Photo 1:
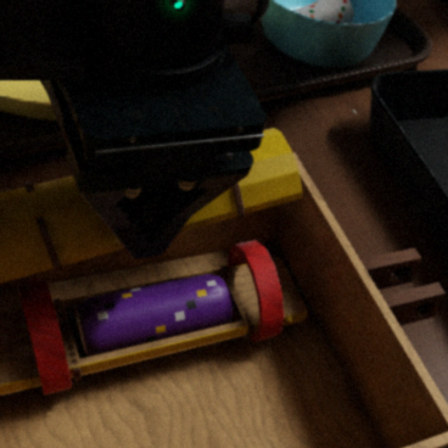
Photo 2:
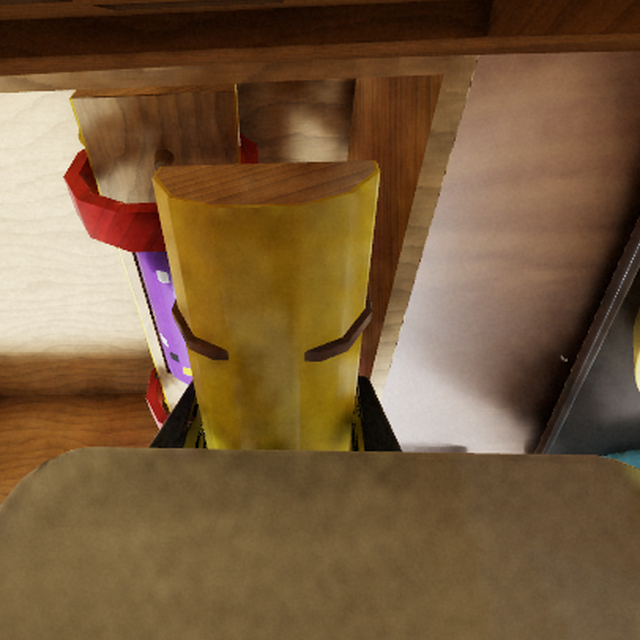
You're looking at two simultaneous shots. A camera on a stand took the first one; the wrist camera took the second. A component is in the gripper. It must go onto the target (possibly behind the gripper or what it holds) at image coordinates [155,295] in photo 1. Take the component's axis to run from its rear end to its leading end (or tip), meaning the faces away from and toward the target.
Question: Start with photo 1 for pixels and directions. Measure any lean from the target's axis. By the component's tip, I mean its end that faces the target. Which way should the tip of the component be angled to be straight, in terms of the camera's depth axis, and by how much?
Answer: Toward the camera, 7°
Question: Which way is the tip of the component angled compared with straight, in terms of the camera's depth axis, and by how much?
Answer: Away from the camera, 7°
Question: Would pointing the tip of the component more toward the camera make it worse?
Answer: No
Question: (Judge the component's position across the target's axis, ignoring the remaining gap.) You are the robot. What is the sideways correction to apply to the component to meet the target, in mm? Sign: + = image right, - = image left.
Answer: +6 mm
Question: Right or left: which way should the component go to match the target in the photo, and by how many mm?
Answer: Right, 6 mm
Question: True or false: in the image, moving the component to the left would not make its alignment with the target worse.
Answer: False
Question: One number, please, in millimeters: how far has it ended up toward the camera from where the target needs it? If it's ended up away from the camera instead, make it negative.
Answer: -28 mm
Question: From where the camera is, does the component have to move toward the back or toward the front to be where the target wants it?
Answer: front
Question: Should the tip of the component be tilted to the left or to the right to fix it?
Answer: The tip should be tilted to the left.
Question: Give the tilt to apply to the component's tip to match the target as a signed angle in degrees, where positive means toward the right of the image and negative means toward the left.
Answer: -6°
